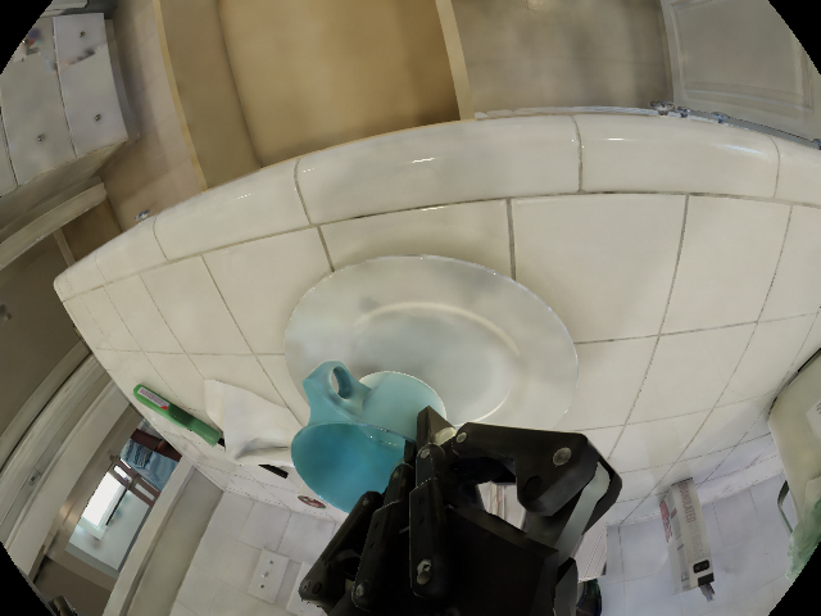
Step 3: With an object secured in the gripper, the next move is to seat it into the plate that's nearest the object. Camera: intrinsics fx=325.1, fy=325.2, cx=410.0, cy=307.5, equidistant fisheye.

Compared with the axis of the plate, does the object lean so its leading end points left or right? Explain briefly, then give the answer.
Leading end at (397, 409)
50 mm back along its center line: (377, 463)
If it were straight, that would be at (381, 472)
The difference has a component of 5.9 px left
At about 1.68 px/mm, that's 5.9 / 1.68 = 3.5 mm
Its tail end leans asin(3.5 / 50) = 4° that way, so its leading end points right
So: Right
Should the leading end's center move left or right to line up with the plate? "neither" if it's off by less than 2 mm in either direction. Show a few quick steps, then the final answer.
Leading end at (397, 409), plate at (423, 393)
Gap along the axis ≈ 11.4 mm
Pushed straight in, it lands at (400, 396)
Its miss has a component of 21.4 px left
Scale that way ≈ 1.41 px/mm
Offset = 21.4 / 1.41 = 15.2 mm
So: Right
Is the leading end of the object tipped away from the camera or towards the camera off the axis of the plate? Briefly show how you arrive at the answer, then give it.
Leading end at (397, 409)
50 mm back along its center line: (377, 463)
If it were straight, that would be at (381, 472)
The difference has a component of 6.1 px towards the camera
At about 0.68 px/mm, that's 6.1 / 0.68 = 9.0 mm
Its tail end leans asin(9.0 / 50) = 10° that way, so its leading end points away from the camera
So: Away
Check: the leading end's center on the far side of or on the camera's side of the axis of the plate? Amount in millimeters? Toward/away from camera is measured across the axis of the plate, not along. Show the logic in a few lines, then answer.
Leading end at (397, 409), plate at (423, 393)
Gap along the axis ≈ 11.4 mm
Pushed straight in, it lands at (400, 396)
Its miss has a component of 7.8 px away from the camera
Scale that way ≈ 0.86 px/mm
Offset = 7.8 / 0.86 = 9.1 mm
So: Far side, 9.1 mm
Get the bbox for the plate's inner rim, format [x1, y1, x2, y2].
[288, 266, 568, 461]
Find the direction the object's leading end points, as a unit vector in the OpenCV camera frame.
[0.21, -0.40, 0.89]
